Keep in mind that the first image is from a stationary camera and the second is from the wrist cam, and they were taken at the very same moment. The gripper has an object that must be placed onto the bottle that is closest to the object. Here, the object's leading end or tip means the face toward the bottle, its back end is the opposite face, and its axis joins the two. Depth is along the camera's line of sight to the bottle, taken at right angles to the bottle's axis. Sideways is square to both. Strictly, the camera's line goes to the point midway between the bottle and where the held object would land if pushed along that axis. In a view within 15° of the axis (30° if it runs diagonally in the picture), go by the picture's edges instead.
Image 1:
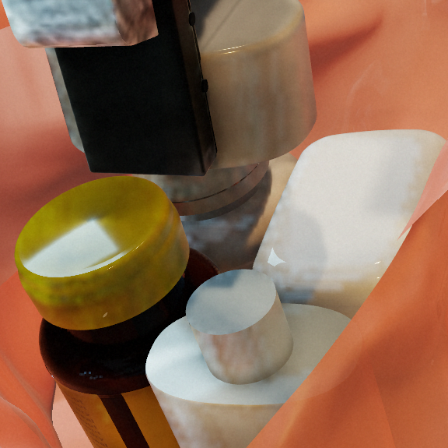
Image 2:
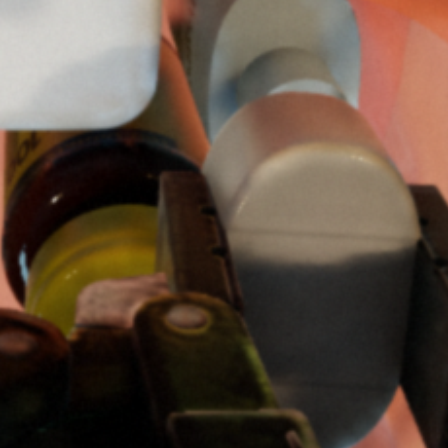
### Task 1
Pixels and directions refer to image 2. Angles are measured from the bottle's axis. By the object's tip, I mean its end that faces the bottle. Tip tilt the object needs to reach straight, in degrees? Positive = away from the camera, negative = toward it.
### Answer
-7°
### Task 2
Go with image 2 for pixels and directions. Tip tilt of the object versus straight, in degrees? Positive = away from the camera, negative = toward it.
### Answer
+7°
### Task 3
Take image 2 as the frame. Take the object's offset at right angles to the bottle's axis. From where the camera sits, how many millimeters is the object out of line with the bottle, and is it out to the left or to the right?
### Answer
9 mm, to the left
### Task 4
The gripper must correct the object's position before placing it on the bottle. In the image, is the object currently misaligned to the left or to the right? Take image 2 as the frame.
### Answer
To the left
